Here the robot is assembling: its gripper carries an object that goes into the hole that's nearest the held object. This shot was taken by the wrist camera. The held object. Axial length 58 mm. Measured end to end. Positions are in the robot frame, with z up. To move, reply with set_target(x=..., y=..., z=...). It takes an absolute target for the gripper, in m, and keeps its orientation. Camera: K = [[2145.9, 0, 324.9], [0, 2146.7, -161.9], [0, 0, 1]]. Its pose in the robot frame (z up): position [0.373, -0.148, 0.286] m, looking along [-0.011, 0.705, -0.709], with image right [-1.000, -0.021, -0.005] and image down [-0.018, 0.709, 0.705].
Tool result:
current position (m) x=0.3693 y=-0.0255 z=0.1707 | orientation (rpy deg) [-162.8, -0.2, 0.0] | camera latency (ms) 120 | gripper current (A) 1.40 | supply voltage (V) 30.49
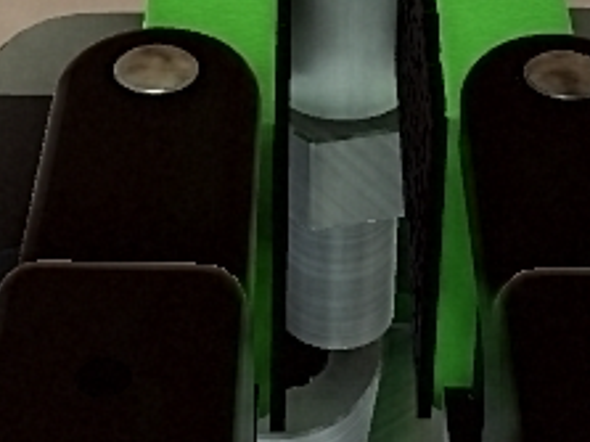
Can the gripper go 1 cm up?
set_target(x=0.3693, y=-0.0255, z=0.1807)
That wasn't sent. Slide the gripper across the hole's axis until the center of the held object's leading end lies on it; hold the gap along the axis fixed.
set_target(x=0.3746, y=-0.0258, z=0.1705)
